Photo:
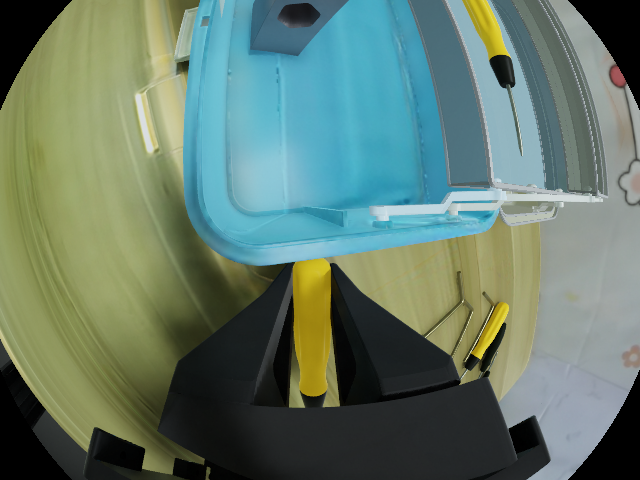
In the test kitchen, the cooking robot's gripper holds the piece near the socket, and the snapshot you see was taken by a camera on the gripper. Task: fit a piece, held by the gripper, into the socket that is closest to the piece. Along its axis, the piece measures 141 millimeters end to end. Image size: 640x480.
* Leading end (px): (311, 257)
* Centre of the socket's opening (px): (298, 16)
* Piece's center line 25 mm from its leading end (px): (312, 308)
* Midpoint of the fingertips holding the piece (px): (311, 273)
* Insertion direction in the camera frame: [-0.08, -0.99, -0.15]
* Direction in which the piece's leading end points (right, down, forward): [0.00, -0.99, -0.16]
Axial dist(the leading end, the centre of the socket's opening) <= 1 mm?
No
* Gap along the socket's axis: 129.4 mm
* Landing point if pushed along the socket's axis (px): (294, 15)
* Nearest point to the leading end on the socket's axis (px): (316, 256)
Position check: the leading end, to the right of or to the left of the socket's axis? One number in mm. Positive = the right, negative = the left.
-2.1
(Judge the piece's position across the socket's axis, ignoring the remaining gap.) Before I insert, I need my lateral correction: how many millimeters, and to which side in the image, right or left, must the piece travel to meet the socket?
2.1 mm, right
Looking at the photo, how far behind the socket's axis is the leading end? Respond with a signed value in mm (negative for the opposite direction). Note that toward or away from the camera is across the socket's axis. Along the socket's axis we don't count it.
-0.6
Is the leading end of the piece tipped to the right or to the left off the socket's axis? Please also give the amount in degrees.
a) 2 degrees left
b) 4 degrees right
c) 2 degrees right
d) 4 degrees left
b
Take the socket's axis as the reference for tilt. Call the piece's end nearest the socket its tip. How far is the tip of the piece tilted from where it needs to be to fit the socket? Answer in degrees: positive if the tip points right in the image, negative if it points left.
+4°
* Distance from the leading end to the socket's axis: 2.2 mm
